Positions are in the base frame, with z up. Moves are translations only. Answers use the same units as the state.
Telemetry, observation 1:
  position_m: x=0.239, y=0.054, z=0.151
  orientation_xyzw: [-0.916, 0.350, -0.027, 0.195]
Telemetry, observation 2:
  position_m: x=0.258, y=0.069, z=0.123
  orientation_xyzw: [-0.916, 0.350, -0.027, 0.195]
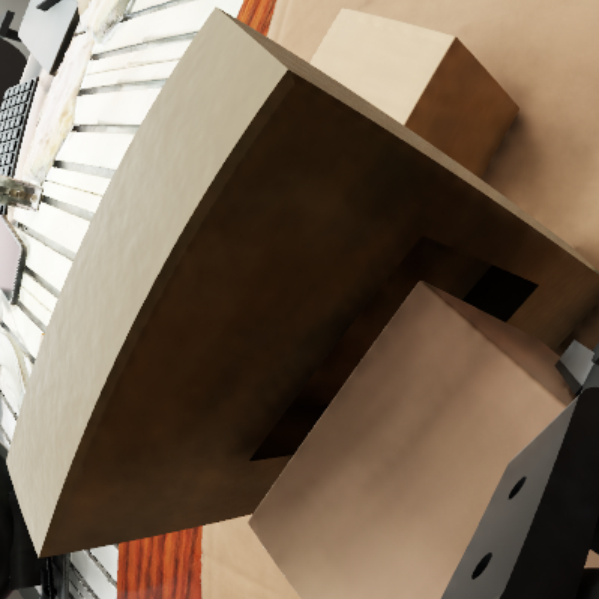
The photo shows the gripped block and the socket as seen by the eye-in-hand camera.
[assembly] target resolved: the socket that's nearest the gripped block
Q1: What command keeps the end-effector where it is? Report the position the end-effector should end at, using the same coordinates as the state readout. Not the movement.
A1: x=0.258, y=0.069, z=0.123
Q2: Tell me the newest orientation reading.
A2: [-0.916, 0.350, -0.027, 0.195]
